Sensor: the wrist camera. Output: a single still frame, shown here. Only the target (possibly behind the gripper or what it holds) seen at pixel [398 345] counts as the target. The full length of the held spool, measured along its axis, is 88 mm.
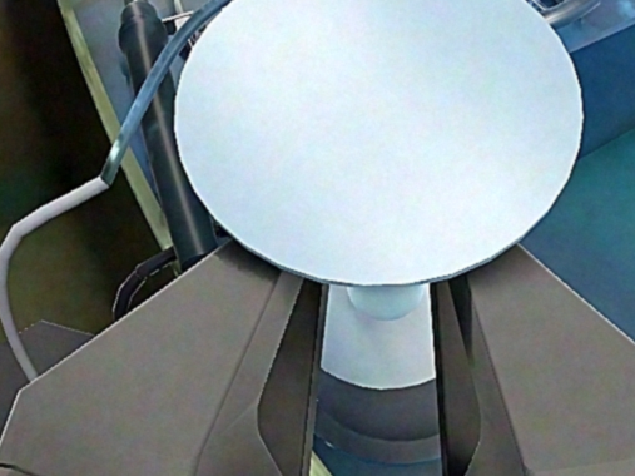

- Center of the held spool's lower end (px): (385, 286)
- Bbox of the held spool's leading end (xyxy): [281, 194, 491, 388]
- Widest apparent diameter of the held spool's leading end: 210 px
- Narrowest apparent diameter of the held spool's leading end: 193 px
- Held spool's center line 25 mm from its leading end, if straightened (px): (386, 246)
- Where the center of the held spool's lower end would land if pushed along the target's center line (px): (385, 327)
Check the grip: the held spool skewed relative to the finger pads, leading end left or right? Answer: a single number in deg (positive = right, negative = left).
0.0
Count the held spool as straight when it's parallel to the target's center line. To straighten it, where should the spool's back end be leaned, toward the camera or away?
It should be leaned away from the camera.
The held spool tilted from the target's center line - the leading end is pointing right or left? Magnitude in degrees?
0.3° right
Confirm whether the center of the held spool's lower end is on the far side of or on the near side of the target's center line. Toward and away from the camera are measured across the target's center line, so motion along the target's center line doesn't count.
Far side
